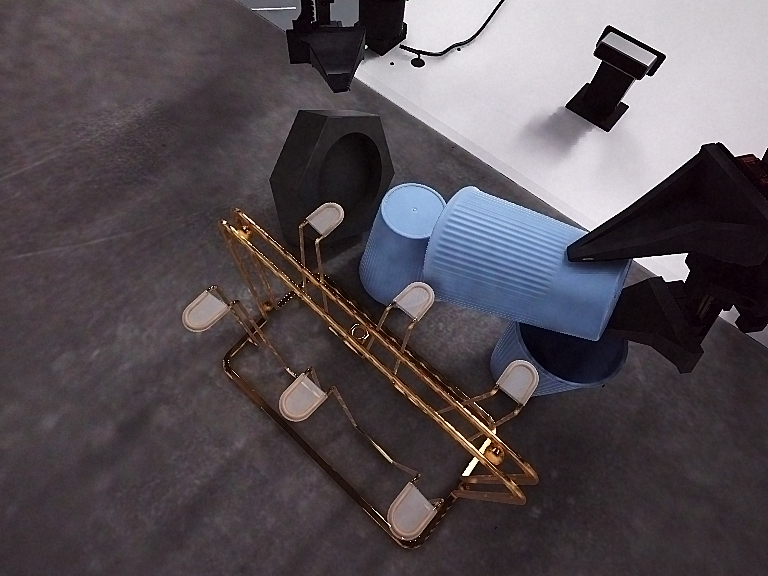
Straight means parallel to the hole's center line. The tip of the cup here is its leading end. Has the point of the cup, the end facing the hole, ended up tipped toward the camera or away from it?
Toward the camera
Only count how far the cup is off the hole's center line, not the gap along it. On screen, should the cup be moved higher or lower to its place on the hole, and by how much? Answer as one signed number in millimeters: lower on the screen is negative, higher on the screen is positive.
+22.1 mm
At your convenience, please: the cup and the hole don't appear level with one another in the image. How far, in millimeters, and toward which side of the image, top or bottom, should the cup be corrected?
Toward the top, 22.1 mm
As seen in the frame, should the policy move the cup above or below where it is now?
Above
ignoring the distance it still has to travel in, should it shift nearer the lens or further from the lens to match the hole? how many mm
further from the lens, 27.8 mm
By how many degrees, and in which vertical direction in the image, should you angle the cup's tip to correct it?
2° up
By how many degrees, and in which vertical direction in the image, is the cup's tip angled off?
2° down
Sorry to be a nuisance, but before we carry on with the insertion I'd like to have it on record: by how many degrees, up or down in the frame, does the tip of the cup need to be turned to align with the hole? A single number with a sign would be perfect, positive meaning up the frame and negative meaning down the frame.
+2°
